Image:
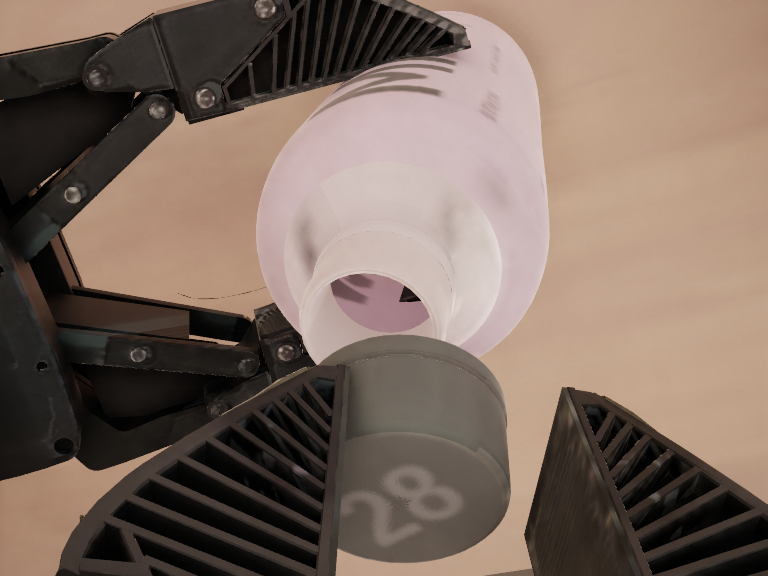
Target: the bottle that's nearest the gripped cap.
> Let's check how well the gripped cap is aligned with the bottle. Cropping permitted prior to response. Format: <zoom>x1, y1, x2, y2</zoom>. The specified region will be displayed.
<zoom>220, 146, 650, 576</zoom>
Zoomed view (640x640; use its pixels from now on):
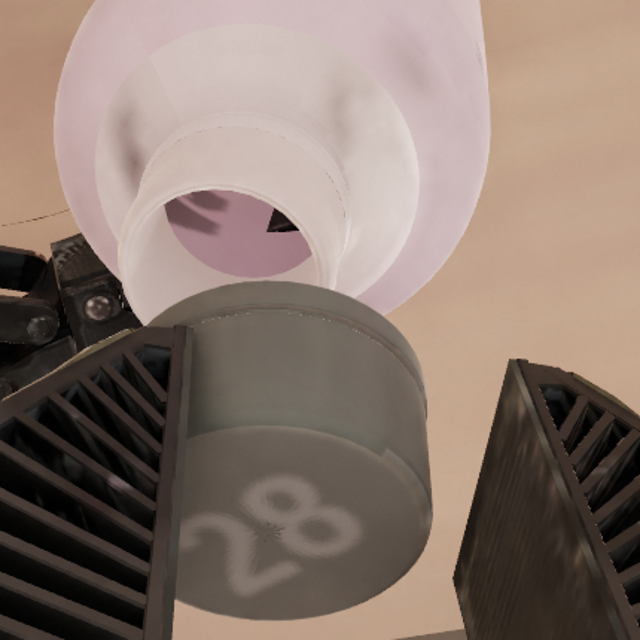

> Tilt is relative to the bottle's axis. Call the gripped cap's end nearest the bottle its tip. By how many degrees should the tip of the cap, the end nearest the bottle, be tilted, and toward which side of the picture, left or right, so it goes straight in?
9.1° to the right

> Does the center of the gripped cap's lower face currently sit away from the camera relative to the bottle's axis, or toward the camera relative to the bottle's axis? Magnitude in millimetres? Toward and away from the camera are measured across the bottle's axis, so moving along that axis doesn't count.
Away, 1.1 mm

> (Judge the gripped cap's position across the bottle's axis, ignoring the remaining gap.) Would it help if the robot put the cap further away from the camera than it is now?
No

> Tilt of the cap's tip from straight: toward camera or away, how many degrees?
Toward, 9.6°

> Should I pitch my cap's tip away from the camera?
Yes.

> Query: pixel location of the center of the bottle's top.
(222, 276)

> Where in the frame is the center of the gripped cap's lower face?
(271, 392)

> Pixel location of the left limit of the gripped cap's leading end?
(120, 367)

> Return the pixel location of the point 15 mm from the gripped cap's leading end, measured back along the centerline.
(269, 512)

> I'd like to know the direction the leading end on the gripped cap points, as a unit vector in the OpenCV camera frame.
[0.03, -0.61, 0.79]

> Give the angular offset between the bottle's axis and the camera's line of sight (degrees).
31.0 degrees

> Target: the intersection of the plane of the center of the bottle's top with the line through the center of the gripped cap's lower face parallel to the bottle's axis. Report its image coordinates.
(290, 303)

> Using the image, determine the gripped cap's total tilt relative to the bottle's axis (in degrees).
13.2 degrees
